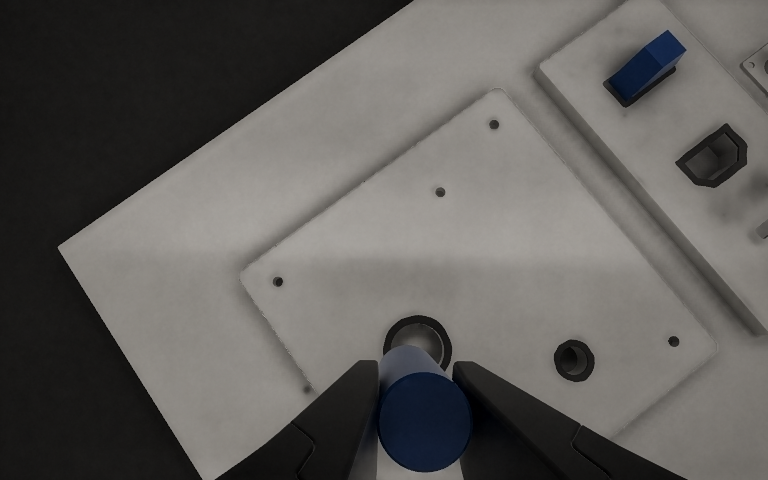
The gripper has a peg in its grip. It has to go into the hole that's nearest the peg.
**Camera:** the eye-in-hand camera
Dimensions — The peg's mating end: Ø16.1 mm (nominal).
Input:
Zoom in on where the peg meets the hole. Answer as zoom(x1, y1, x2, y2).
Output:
zoom(310, 280, 470, 440)
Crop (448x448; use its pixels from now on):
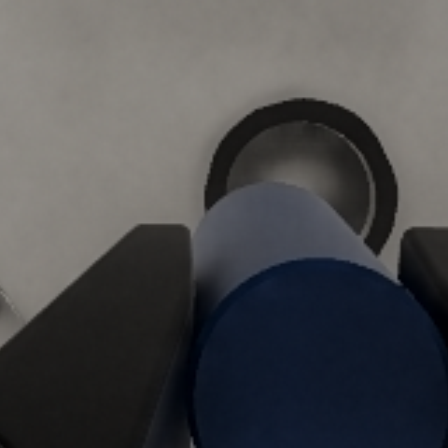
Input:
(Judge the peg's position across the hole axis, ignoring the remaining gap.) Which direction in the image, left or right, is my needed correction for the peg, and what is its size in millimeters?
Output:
Right, 3.8 mm
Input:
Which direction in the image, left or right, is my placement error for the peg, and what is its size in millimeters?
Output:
Left, 3.8 mm
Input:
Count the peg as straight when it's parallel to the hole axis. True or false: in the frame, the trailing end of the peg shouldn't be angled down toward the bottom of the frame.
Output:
True
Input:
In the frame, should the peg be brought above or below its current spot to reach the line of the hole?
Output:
Above
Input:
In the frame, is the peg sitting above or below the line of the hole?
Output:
Below
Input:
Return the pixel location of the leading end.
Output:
(271, 268)
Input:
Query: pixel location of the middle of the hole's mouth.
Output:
(300, 197)
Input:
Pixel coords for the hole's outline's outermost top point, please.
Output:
(299, 120)
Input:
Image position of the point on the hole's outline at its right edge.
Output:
(376, 197)
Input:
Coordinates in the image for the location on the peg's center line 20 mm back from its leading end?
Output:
(287, 308)
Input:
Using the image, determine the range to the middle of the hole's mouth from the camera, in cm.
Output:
16.6 cm
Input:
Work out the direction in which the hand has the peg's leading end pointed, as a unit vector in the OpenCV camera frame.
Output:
[-0.02, 0.11, 0.99]
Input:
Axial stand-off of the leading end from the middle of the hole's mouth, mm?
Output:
Can't tell exactly when looking along the axis: about 19 to 37 mm. A side view would help.
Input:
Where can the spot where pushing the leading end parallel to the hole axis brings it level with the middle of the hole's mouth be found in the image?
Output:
(267, 245)
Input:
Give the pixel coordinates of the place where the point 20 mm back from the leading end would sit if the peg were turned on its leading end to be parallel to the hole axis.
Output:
(276, 291)
